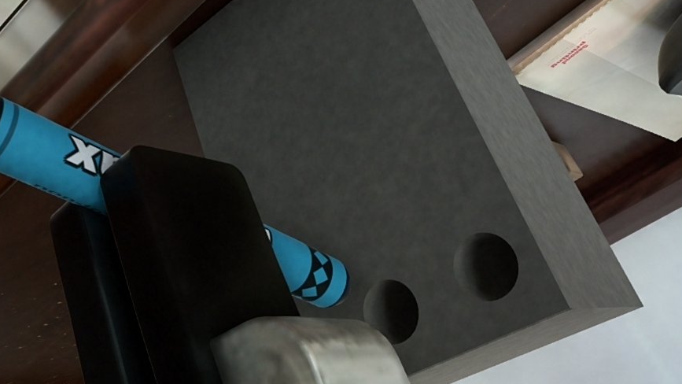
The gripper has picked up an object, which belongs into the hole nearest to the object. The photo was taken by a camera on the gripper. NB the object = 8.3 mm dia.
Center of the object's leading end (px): [338, 287]
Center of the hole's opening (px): [390, 311]
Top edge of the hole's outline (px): [388, 279]
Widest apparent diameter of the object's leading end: 43 px
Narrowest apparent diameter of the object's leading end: 31 px
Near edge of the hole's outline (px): [418, 311]
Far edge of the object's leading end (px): [323, 289]
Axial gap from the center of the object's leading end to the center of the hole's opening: 17.8 mm
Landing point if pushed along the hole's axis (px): [391, 288]

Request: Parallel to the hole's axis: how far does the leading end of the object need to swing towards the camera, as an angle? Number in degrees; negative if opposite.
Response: -8

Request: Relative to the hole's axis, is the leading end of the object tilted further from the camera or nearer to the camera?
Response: Nearer

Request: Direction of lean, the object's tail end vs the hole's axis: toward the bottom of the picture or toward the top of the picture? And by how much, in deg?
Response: Up, 16°

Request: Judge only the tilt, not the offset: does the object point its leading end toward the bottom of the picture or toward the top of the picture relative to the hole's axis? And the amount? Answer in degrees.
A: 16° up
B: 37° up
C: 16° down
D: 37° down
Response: C
